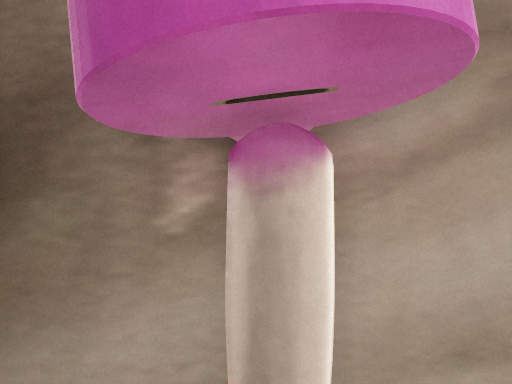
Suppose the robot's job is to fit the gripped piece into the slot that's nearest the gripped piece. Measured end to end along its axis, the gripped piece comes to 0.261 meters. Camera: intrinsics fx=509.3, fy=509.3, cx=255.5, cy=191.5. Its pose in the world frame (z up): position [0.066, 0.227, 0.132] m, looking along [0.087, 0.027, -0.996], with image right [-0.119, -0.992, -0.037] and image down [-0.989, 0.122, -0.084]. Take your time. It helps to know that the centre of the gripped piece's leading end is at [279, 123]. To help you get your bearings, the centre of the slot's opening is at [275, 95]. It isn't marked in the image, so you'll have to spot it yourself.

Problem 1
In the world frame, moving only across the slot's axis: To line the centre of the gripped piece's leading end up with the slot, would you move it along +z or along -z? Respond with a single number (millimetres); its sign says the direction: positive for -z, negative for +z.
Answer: 0

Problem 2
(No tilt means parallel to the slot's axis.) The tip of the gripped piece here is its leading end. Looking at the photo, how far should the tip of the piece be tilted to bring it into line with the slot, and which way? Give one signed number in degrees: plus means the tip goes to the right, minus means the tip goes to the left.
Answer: -6°

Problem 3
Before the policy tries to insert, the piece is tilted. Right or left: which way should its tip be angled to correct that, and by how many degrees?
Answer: Left, 6 degrees

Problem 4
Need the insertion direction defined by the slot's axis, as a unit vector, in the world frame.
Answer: [1.00, 0.00, 0.00]

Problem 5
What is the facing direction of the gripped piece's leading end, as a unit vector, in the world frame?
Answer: [0.97, -0.11, -0.19]

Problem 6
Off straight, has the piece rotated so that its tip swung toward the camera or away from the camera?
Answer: Away from the camera

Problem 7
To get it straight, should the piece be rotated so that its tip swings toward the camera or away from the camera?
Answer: Toward the camera
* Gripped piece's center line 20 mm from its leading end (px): [281, 245]
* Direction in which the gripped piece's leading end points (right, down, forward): [0.00, -0.96, 0.27]
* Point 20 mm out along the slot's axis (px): [291, 216]
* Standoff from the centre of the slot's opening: 5 mm
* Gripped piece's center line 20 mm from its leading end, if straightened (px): [295, 246]
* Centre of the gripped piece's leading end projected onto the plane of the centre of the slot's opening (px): [276, 95]
